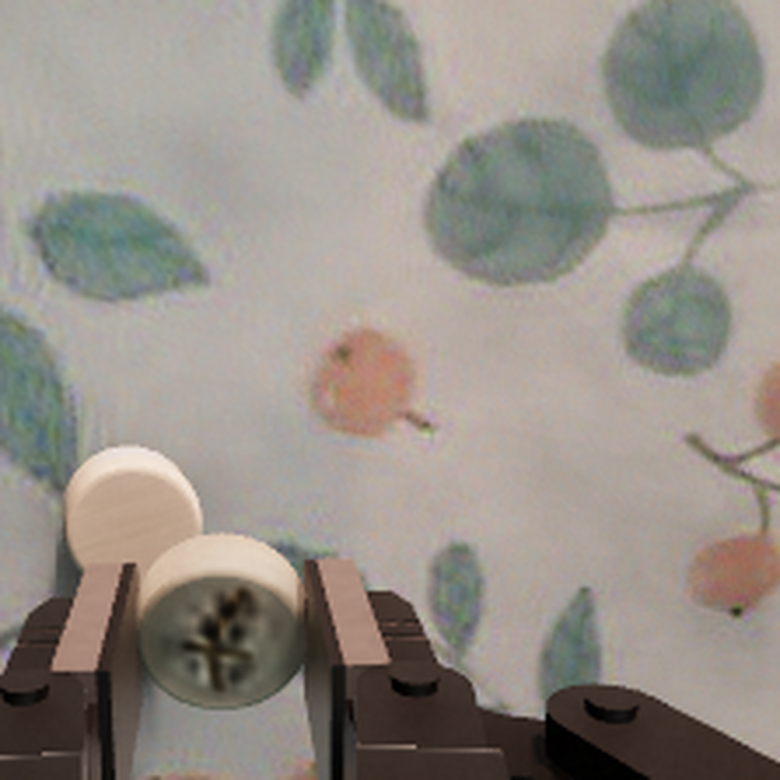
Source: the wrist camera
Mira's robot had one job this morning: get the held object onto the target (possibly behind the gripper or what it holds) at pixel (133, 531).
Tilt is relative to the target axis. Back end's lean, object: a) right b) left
b
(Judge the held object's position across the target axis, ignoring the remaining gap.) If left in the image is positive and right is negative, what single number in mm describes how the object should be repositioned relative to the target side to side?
+11.8 mm
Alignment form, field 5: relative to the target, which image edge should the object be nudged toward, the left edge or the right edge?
Left edge
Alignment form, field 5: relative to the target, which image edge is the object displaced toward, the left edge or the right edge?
Right edge
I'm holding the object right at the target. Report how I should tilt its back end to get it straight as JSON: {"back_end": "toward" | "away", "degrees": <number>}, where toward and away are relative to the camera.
{"back_end": "toward", "degrees": 12}
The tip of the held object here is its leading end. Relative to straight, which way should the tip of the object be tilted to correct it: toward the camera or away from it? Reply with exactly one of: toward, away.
away
